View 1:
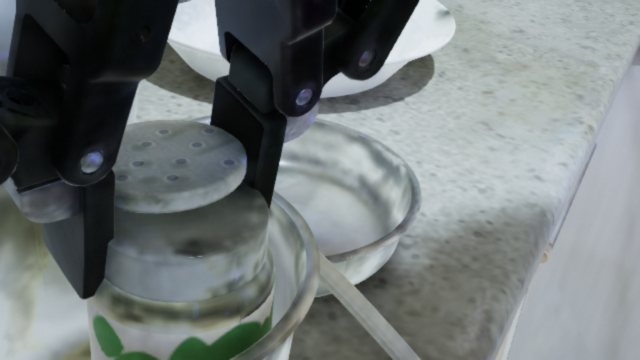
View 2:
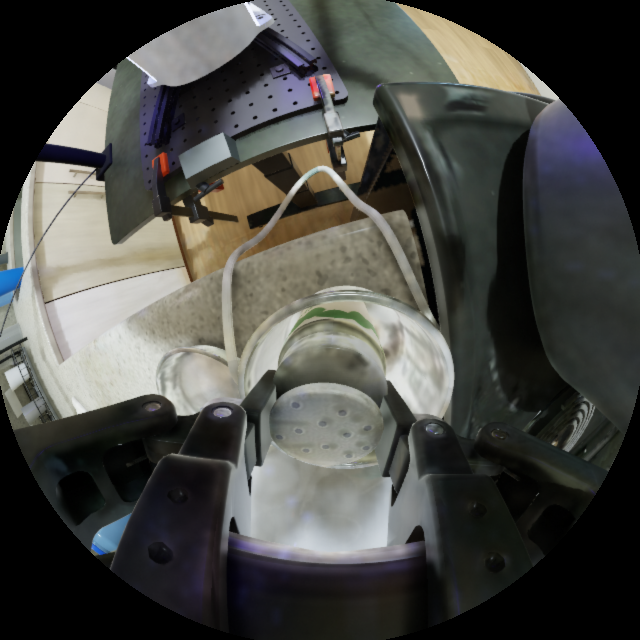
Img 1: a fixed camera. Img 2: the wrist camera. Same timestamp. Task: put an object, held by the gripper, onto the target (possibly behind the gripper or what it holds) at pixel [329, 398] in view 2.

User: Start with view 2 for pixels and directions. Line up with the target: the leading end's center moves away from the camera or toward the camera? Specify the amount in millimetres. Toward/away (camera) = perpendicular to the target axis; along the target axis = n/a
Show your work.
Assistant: View 2: leading end at (325, 425), target at (329, 398)
View 1: leading end at (163, 171), target at (182, 206)
Let g be the gap along the axis, d the offset away from view 2's camera, and s the offset to the right in view 2
s ≈ -0.2 mm
In view 2 it looks 9.6 mm out along the axis: 0.61 g + 0.79 d = 9.6
In view 1 it looks 8.2 mm out along the axis: 0.84 g + 0.45 d - 0.29 s = 8.2
Solving: g = 5.4 mm, d = 8.0 mm
Answer: toward, 8.0 mm
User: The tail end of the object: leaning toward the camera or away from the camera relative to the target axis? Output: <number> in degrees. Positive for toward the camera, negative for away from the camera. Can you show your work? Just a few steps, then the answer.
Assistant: If it were straight, the object would be seen about 45° from end-on
It's seen about 47° from end-on
Its tail end leans 47 - 45 = 2° away from the camera, so its leading end points toward the camera
Answer: -2
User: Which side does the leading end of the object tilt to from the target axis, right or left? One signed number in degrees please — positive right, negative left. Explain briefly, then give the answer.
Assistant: Leading end at (325, 425)
10 mm back along its center line: (324, 447)
If it were straight, that would be at (323, 446)
The difference has a component of 0.8 px right
At about 3.21 px/mm, that's 0.8 / 3.21 = 0.2 mm
Its tail end leans asin(0.2 / 10) = 1° that way, so its leading end points left
Answer: -1
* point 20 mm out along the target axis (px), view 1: (182, 129)
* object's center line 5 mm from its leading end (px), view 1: (162, 153)
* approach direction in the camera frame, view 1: [-0.09, 0.86, 0.50]
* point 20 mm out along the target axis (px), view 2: (324, 441)
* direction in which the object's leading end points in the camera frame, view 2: [0.07, -0.35, 0.93]
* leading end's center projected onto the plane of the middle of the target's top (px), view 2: (326, 415)
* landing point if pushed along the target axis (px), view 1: (164, 190)
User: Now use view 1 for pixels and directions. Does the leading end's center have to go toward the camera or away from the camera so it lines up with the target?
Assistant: toward
